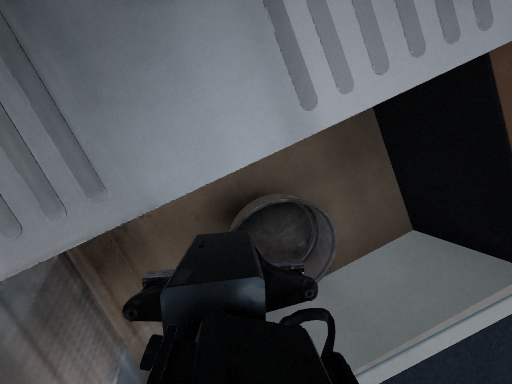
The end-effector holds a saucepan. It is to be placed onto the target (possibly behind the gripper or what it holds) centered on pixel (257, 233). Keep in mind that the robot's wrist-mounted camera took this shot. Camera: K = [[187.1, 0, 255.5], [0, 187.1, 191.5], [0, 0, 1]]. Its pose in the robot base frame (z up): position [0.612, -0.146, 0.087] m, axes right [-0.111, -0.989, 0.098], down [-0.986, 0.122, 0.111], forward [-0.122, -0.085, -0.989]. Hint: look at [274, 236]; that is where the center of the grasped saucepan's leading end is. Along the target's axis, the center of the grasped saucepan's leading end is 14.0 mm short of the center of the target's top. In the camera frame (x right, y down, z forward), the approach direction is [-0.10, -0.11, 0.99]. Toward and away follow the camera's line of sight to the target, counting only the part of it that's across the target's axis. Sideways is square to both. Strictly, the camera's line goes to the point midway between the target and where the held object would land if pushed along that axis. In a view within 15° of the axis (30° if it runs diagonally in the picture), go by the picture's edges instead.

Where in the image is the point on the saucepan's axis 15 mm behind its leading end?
[278, 244]
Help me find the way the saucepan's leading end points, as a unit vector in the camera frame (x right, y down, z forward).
[-0.17, -0.29, 0.94]
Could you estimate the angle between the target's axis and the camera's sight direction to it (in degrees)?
20
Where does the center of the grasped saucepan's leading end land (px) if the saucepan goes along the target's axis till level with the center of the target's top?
[271, 231]
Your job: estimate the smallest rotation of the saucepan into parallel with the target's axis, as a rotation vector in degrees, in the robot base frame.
[-3, 11, 0]
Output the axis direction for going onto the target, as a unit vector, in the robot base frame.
[0.00, 0.00, -1.00]
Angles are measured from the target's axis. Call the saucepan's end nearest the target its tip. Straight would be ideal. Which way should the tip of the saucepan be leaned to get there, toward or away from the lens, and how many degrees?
Away from the lens, 11°
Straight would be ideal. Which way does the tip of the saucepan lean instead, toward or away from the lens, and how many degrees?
Toward the lens, 11°
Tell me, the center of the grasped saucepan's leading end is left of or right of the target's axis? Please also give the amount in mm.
14.3 mm right
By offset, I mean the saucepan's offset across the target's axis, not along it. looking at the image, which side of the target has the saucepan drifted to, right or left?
right
